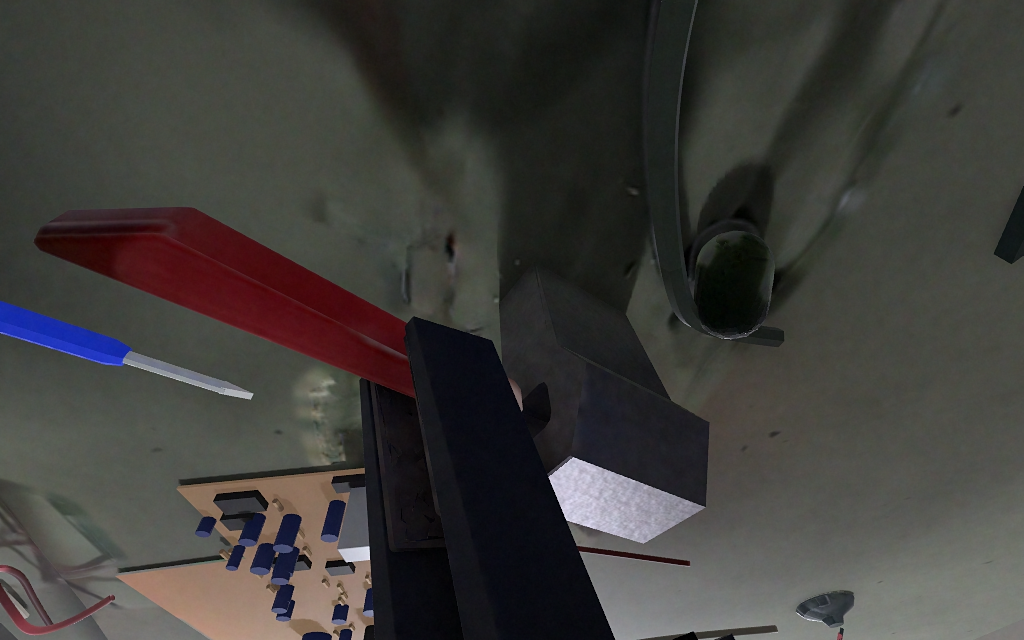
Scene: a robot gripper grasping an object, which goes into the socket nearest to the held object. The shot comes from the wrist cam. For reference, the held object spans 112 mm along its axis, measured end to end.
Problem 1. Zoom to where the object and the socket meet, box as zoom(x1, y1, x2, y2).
zoom(310, 250, 610, 550)
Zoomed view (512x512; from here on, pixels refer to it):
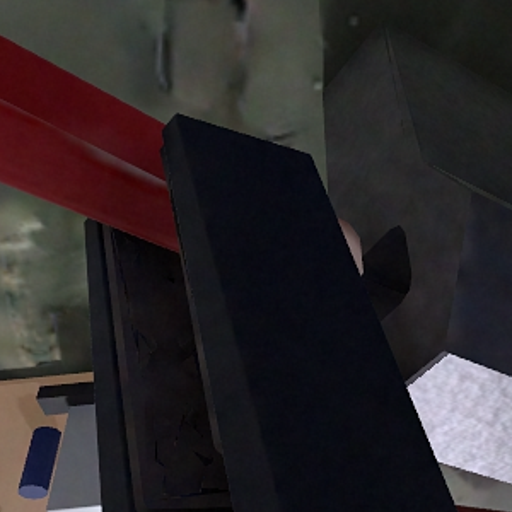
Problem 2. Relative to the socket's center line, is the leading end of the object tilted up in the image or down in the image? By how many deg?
down, 1°
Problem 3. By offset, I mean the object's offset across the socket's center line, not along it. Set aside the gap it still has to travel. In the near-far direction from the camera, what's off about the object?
It's too far from the camera.
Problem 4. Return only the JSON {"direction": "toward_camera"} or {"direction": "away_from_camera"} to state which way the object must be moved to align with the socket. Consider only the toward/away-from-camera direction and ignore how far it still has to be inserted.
{"direction": "toward_camera"}
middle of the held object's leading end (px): (352, 268)
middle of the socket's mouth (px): (378, 280)
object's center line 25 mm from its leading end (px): (226, 212)
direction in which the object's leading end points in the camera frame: [0.81, 0.43, 0.40]
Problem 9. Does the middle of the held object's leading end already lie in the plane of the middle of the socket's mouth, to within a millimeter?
yes
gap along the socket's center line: 0 mm
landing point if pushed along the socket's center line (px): (353, 269)
